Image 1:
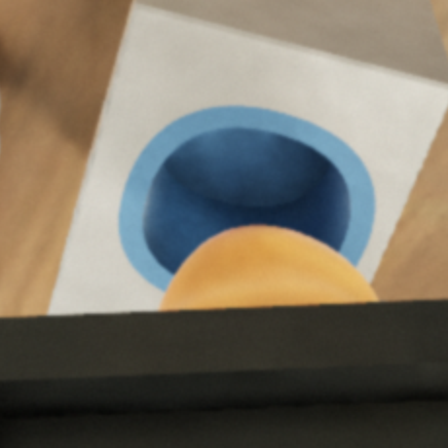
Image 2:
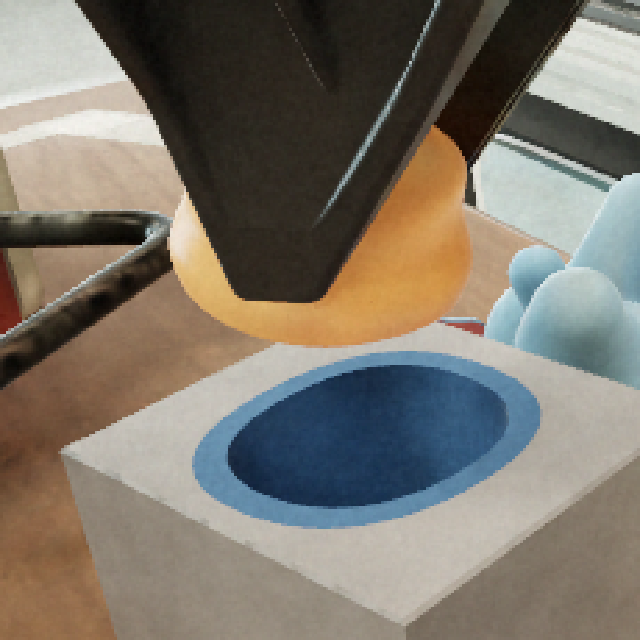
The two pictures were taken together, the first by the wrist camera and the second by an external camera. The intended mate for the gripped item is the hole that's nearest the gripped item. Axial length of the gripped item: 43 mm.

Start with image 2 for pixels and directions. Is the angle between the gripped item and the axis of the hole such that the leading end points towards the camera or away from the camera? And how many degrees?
8° away

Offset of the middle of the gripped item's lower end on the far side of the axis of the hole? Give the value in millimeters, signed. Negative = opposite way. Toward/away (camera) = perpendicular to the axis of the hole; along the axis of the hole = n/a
-3

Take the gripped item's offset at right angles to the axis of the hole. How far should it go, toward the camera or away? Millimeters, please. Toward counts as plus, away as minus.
-3 mm

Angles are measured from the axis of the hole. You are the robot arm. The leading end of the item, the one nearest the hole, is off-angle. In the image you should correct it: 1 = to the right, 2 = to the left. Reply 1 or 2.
1

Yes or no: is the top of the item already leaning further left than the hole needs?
no

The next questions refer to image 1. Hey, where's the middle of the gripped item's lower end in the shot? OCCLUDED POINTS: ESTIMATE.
(266, 329)

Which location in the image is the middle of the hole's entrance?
(246, 216)

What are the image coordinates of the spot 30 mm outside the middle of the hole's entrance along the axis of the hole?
(242, 345)

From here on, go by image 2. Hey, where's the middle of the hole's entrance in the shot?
(371, 430)

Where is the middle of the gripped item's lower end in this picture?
(326, 277)

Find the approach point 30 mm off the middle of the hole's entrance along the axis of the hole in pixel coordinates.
(336, 246)

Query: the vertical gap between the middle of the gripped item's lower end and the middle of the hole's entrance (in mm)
27

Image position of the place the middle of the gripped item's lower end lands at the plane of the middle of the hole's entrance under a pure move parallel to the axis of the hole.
(358, 444)

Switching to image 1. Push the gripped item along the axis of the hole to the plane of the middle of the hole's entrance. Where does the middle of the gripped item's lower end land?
(266, 215)

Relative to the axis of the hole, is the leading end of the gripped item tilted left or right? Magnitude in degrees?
0°
